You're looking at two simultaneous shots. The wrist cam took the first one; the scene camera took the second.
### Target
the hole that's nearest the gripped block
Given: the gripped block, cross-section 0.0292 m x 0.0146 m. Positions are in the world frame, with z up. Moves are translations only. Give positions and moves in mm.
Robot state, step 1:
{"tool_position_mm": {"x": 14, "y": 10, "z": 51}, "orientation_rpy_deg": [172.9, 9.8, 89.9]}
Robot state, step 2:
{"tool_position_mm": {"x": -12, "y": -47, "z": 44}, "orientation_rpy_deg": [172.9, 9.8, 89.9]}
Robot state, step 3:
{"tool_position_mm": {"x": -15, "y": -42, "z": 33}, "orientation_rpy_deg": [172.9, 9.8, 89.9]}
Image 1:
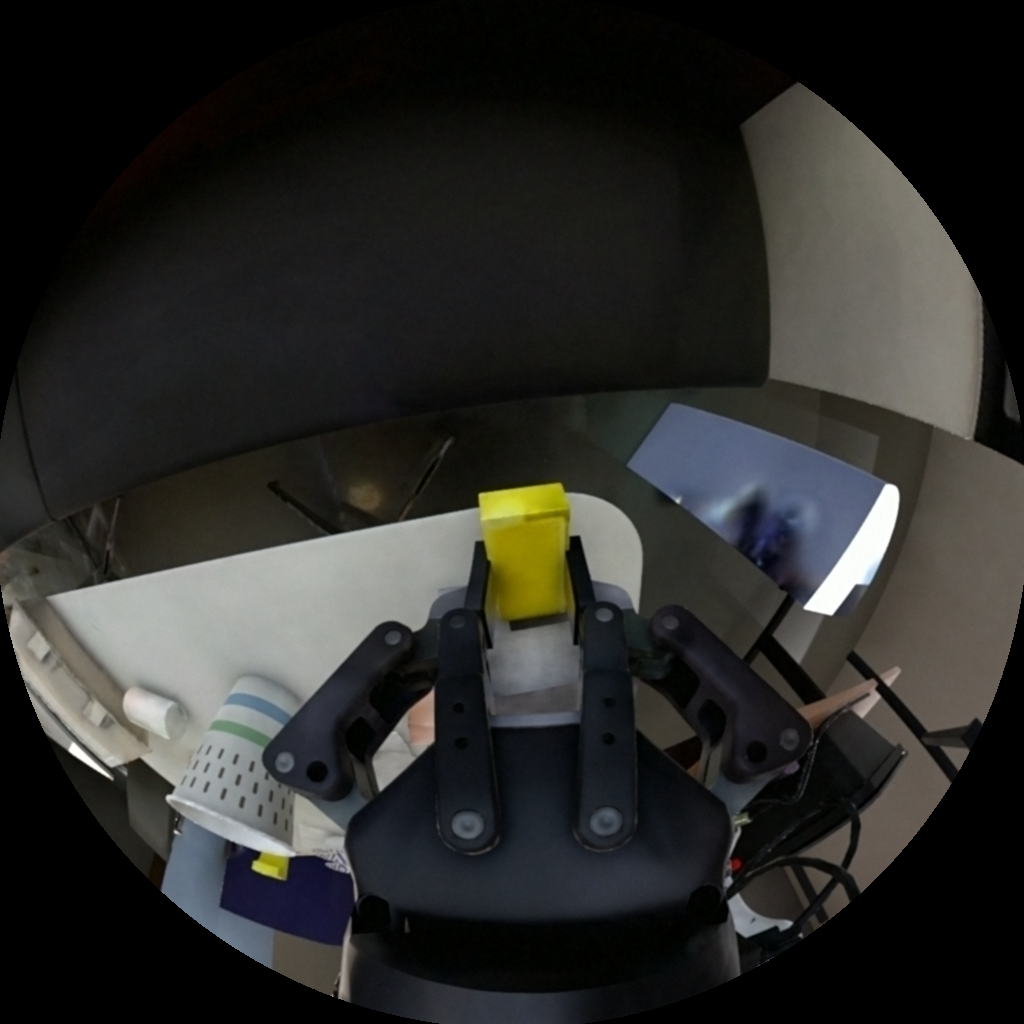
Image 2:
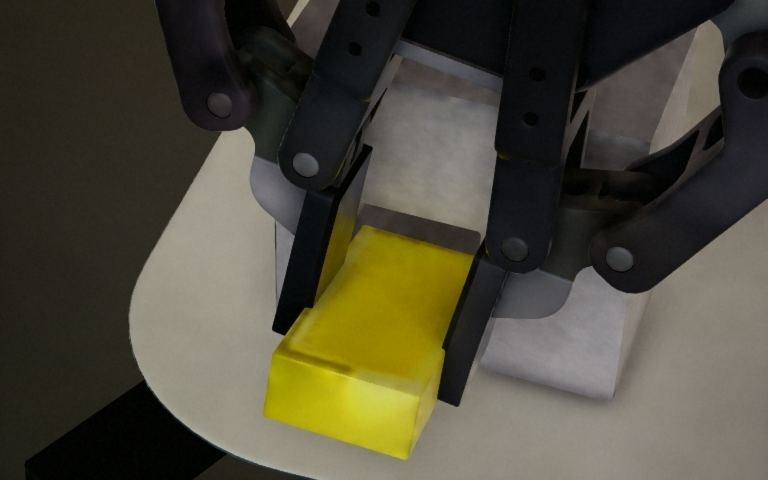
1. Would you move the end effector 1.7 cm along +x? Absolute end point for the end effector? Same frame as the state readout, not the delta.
{"x": 2, "y": -42, "z": 33}

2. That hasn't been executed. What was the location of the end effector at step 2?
{"x": -12, "y": -47, "z": 44}

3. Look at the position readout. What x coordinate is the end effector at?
-15 mm
